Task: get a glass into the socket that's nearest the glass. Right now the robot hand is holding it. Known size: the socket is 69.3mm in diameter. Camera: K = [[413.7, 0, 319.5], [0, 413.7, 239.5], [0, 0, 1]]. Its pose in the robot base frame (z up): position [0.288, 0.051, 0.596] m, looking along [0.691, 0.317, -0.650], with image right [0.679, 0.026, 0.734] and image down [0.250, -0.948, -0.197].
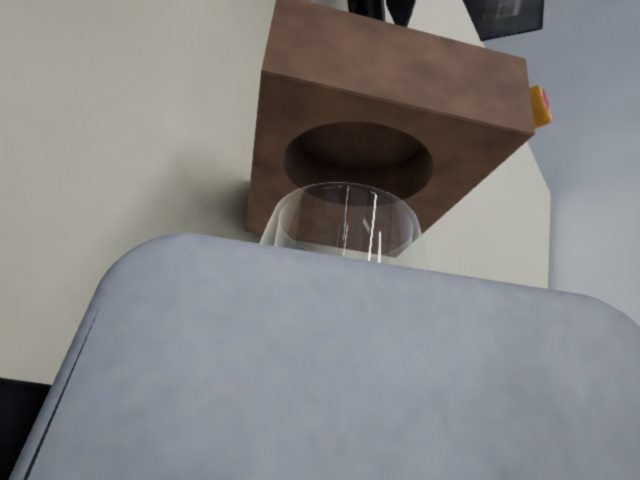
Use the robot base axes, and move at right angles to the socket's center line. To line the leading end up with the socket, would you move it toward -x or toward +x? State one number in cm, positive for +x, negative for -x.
1.23
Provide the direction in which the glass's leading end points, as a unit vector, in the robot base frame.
[0.20, 0.98, -0.06]
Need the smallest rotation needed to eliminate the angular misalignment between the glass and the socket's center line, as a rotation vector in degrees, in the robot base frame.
[4, 0, 5]
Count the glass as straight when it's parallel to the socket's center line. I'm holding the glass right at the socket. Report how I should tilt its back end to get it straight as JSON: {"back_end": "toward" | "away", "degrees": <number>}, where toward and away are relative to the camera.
{"back_end": "away", "degrees": 6}
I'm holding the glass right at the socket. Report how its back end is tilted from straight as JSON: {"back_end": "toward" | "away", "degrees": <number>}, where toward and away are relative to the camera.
{"back_end": "toward", "degrees": 6}
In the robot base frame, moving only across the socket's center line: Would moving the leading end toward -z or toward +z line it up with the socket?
-z
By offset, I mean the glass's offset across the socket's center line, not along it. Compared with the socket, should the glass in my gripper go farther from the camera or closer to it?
It should go farther from the camera.
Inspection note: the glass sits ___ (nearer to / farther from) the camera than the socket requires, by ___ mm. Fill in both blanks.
Nearer to, 13.8 mm
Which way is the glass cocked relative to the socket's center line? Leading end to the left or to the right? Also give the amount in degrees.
1° right
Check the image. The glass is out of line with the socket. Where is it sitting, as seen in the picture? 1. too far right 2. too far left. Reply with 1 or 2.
2
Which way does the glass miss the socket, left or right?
left
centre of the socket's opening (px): [356, 170]
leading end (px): [345, 225]
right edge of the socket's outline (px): [432, 176]
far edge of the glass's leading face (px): [342, 258]
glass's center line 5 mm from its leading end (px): [344, 236]
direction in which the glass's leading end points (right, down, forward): [0.12, -0.86, 0.49]
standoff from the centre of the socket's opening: 3.53 cm
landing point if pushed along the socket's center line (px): [351, 152]
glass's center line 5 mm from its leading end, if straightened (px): [344, 237]
